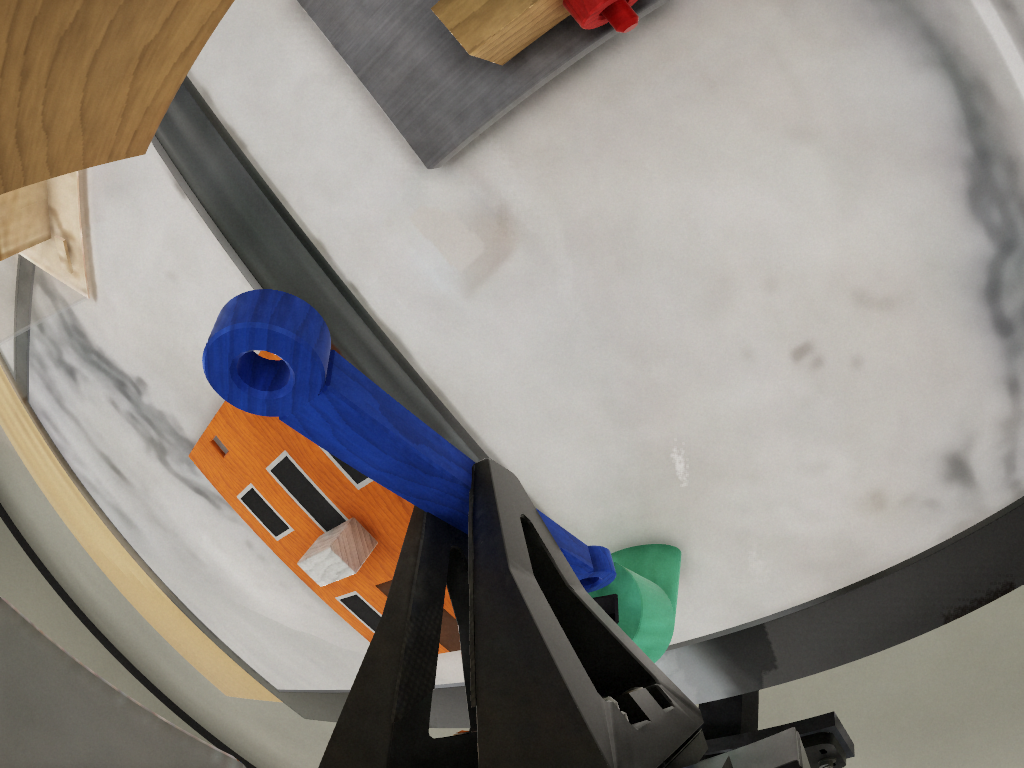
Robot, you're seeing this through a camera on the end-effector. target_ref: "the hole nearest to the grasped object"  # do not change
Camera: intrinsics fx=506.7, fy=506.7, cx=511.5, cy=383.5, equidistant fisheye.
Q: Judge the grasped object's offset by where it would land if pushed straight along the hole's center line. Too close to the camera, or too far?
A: Too close.
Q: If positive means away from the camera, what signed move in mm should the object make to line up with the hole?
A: +2.5 mm
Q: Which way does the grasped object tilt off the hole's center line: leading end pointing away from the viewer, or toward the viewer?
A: Away
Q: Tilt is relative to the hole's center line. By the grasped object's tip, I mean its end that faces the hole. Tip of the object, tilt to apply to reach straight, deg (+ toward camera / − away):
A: 5°
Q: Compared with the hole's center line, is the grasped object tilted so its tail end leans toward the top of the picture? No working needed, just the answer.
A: Yes
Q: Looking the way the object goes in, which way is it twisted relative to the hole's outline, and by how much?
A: Counterclockwise, 12°
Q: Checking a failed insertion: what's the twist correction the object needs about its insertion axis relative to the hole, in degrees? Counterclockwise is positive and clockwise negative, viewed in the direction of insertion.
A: -12°
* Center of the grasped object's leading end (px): (595, 578)
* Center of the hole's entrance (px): (588, 613)
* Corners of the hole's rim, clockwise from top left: (563, 604), (614, 595), (615, 622), (563, 629)
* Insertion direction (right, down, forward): [0.59, 0.51, 0.63]
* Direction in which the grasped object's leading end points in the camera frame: [0.51, 0.54, 0.67]
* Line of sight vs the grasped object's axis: 27°
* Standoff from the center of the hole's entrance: 9.9 mm
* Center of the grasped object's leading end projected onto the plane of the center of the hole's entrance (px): (607, 583)
